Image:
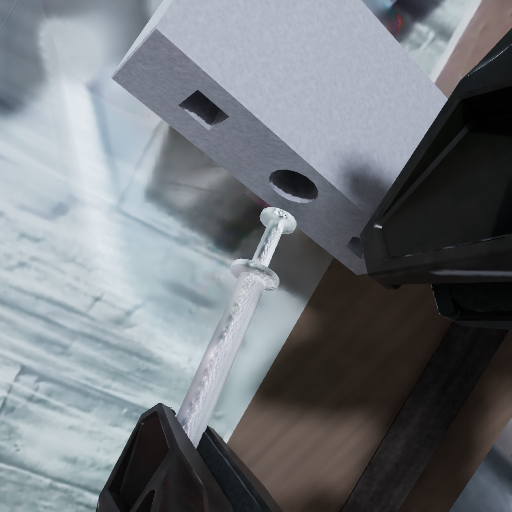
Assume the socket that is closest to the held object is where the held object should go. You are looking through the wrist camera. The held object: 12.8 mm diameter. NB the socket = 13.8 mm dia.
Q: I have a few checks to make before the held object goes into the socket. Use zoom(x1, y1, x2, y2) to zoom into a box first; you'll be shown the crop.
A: zoom(100, 80, 410, 390)
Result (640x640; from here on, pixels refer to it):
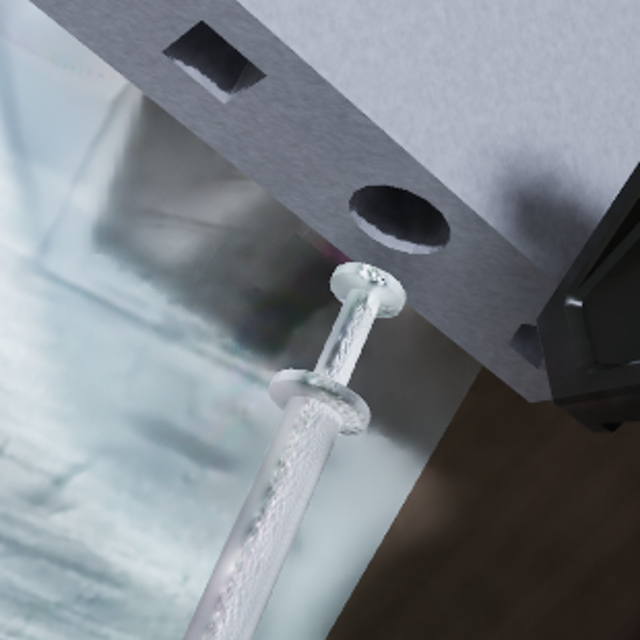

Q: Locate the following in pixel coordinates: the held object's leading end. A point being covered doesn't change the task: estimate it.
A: (369, 286)

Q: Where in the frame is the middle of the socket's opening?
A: (399, 220)

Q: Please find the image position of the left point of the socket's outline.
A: (349, 198)

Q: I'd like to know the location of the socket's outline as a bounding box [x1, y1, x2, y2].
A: [349, 184, 450, 253]

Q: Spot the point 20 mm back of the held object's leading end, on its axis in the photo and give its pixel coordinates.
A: (313, 417)

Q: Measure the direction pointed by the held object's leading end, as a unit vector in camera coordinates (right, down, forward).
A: [0.36, -0.83, 0.43]

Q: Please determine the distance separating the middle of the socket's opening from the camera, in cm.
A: 14.6 cm

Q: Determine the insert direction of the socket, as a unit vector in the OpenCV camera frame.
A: [0.37, -0.83, 0.41]

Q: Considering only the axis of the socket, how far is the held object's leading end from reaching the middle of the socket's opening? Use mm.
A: 8.4 mm

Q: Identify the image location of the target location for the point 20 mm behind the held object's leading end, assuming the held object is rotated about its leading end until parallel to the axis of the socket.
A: (312, 417)

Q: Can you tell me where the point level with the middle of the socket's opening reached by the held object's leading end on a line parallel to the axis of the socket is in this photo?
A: (392, 235)

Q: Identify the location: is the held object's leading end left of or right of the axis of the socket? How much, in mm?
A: 0.1 mm left

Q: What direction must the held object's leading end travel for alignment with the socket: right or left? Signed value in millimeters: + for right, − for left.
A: 0.1

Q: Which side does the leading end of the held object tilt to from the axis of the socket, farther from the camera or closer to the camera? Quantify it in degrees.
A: 1° farther

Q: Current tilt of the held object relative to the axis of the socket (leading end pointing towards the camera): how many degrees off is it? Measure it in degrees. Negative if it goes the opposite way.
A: -1

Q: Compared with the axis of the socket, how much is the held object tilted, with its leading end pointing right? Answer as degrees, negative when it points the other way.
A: 0

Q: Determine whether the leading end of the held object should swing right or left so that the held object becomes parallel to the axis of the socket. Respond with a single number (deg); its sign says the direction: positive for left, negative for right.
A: 0

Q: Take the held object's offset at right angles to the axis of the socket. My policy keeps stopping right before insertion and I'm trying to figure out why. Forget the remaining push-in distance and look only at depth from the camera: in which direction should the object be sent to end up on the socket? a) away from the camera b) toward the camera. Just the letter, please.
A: b

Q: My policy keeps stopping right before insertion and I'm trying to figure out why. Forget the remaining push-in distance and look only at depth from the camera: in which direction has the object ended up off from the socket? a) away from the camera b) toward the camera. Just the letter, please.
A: a
